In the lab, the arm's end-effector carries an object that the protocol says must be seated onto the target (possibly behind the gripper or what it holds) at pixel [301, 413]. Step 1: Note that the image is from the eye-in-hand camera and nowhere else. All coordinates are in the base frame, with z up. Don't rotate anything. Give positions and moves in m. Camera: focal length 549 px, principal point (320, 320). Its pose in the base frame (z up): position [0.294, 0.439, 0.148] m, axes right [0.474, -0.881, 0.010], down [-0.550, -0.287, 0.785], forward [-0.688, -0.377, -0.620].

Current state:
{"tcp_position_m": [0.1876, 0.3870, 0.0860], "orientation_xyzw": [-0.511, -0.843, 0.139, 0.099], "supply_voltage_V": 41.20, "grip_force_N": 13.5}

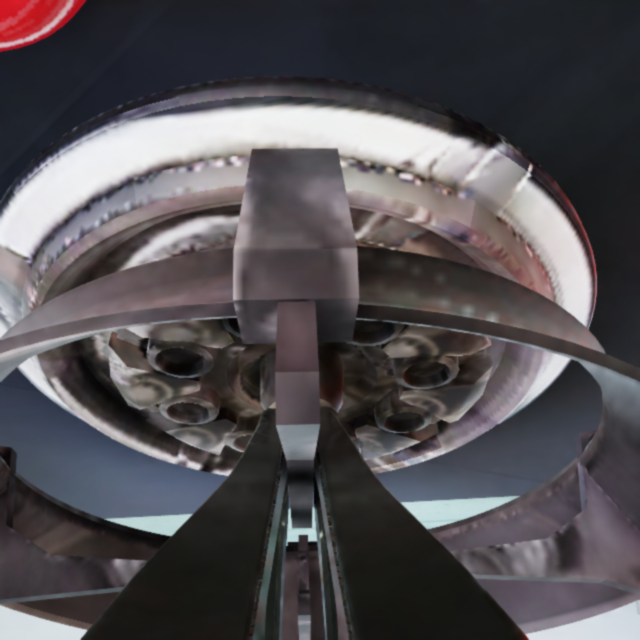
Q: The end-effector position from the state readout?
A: [0.1876, 0.3870, 0.0860]

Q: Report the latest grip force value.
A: 13.5 N

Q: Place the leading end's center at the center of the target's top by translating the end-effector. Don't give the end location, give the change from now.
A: [-0.0033, -0.0019, -0.0121]

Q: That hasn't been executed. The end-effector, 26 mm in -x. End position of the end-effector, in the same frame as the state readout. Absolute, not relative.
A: [0.1616, 0.3870, 0.0860]
